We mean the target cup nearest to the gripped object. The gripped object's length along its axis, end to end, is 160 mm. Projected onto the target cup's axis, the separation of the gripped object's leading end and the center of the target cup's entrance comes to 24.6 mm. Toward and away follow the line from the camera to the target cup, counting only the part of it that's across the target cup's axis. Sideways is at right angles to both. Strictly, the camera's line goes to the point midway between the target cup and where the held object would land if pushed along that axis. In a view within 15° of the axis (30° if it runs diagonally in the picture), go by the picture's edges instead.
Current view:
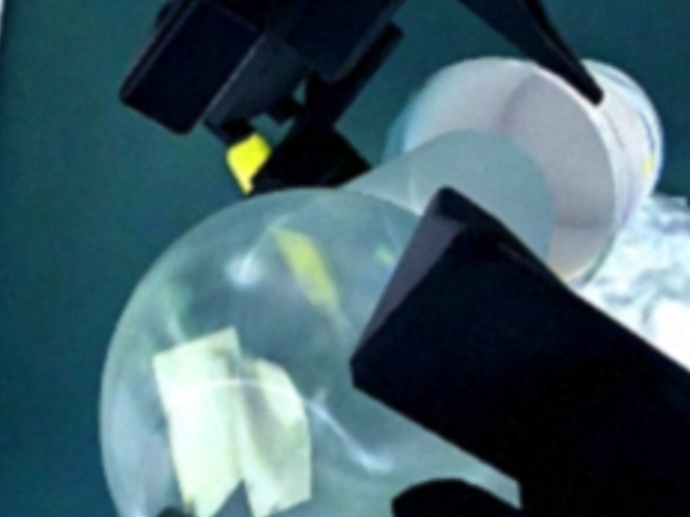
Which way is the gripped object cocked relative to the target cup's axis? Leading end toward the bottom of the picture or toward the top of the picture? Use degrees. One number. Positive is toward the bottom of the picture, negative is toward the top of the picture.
-8
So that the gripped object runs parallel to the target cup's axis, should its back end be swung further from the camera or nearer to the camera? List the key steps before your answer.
If it were straight, the gripped object would be seen about 23° from end-on
It's seen about 20° from end-on
Its back end leans 23 - 20 = 3° nearer to the camera, so its leading end points further from the camera
Answer: further
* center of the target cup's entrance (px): [493, 187]
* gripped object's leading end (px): [472, 211]
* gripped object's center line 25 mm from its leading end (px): [454, 235]
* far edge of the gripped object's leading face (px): [404, 247]
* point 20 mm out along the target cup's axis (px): [473, 197]
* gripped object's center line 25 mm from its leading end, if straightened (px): [443, 226]
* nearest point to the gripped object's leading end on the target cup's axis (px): [468, 199]
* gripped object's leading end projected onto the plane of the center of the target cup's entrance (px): [497, 197]
